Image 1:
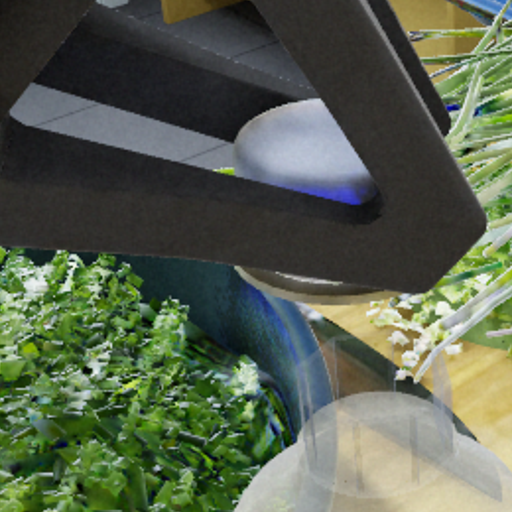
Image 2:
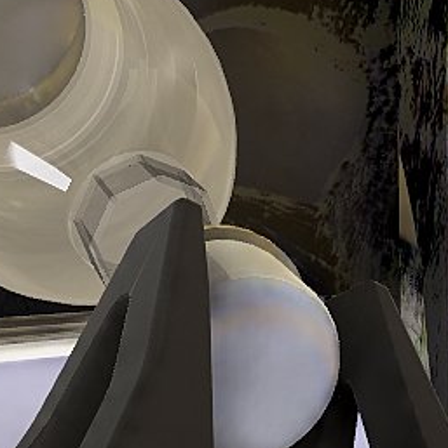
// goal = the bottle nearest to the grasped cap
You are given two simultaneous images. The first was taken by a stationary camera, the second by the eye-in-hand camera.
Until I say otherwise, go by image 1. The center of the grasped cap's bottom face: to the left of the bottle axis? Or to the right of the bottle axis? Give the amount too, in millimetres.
left, 3.2 mm
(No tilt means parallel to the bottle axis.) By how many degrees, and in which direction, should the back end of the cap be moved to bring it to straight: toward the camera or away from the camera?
4°, toward the camera
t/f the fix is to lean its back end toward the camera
true
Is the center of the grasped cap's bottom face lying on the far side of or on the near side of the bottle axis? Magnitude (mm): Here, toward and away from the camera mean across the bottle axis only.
near side, 2.6 mm
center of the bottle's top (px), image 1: [373, 375]
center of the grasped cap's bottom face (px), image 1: [343, 247]
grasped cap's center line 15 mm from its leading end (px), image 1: [338, 155]
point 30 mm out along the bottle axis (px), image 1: [363, 216]
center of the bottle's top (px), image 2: [157, 241]
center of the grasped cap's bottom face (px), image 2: [208, 323]
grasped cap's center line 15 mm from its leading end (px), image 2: [239, 364]
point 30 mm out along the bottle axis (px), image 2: [213, 309]
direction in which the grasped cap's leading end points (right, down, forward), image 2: [-0.22, -0.21, 0.95]
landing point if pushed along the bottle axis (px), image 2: [161, 262]
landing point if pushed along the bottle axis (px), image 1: [353, 386]
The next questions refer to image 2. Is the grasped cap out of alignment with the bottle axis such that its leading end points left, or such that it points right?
right
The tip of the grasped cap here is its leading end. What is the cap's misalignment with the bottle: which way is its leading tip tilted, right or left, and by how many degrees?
Right, 3 degrees
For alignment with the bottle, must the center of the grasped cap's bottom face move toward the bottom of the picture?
no
